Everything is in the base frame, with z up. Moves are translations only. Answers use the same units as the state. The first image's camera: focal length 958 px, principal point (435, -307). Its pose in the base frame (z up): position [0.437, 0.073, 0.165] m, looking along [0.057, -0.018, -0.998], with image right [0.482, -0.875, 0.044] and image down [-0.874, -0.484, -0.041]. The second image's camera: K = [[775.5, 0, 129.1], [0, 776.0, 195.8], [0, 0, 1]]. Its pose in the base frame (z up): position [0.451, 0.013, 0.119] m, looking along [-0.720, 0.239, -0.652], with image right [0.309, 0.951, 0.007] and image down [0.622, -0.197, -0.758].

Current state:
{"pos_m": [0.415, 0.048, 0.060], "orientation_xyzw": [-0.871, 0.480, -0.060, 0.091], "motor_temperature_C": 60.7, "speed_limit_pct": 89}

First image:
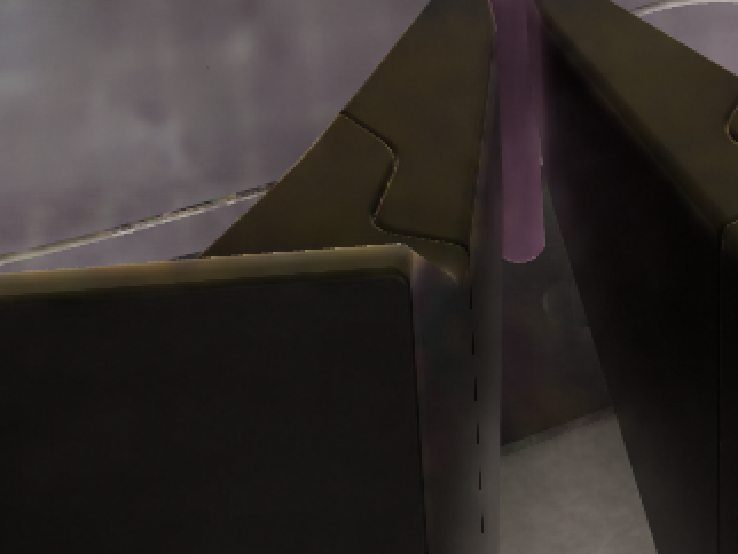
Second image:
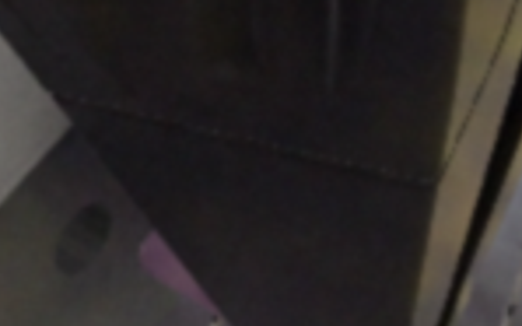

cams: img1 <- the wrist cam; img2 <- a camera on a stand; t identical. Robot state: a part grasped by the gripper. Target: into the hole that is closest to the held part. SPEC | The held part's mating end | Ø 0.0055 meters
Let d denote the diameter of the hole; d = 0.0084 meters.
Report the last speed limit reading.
89%
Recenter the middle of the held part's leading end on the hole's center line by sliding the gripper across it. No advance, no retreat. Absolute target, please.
[0.418, 0.043, 0.063]
